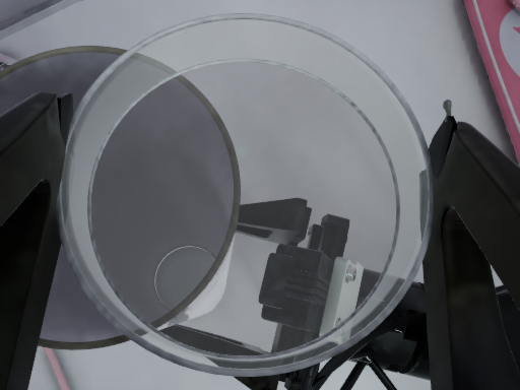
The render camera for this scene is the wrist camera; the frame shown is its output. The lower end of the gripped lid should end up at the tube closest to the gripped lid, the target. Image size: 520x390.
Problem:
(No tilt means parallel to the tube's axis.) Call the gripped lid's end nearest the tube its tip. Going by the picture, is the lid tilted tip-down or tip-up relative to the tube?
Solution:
tip-down

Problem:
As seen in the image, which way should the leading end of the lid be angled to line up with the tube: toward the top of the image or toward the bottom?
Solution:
top

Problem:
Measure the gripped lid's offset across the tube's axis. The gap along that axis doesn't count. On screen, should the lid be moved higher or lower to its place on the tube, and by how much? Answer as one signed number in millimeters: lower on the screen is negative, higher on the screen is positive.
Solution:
+3.1 mm

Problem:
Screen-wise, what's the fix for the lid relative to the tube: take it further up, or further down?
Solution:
Take it further up on the screen.

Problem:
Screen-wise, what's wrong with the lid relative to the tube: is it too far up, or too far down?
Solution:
It's too far down on the screen.

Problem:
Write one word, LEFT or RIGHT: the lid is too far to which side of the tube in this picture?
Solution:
RIGHT
